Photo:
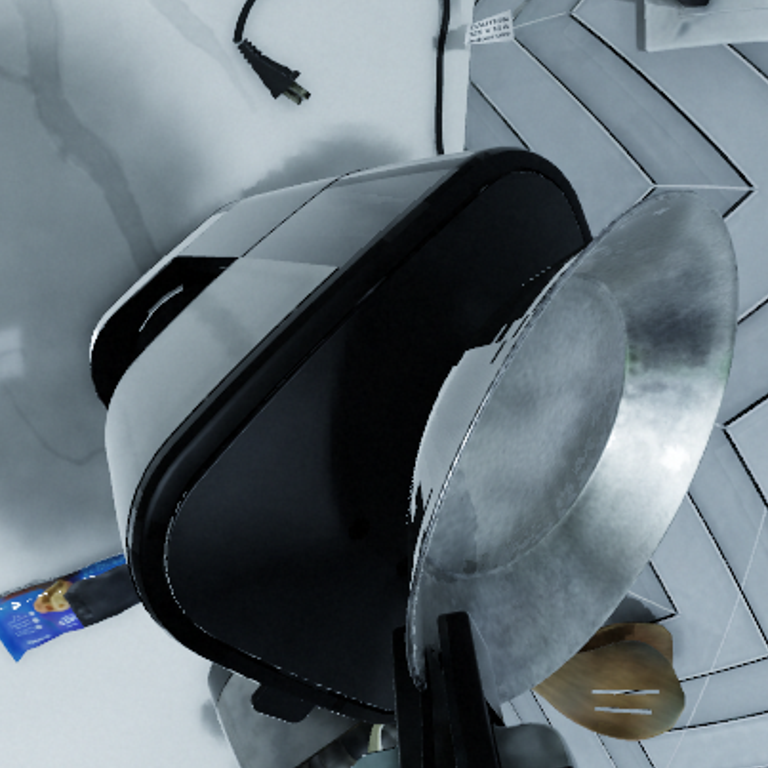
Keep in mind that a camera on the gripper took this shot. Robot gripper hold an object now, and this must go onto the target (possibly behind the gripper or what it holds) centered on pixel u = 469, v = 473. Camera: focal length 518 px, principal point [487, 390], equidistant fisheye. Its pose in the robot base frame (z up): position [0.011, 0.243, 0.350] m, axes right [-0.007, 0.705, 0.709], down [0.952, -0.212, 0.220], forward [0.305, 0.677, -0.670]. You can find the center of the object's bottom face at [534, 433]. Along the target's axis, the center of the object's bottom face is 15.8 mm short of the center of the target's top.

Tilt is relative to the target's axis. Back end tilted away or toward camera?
away
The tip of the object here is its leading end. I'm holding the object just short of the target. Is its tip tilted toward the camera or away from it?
Toward the camera.
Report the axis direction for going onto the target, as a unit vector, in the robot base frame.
[0.00, 0.00, -1.00]
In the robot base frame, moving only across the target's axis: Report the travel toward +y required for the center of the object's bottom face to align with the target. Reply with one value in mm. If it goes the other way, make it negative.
-9
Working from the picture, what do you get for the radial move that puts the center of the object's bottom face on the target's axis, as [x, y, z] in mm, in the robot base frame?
[14.3, -8.9, 0.0]
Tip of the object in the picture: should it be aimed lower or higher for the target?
lower
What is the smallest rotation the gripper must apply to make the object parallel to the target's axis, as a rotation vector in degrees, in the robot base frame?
[4, -8, 0]
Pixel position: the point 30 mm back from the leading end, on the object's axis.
[634, 479]
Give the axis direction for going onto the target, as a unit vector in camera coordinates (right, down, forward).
[-0.71, -0.22, 0.67]
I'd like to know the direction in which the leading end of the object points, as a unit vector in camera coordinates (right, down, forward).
[-0.75, -0.33, 0.58]
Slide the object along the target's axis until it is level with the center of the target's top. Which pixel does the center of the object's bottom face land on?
[492, 418]
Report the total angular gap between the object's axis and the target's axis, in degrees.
9°
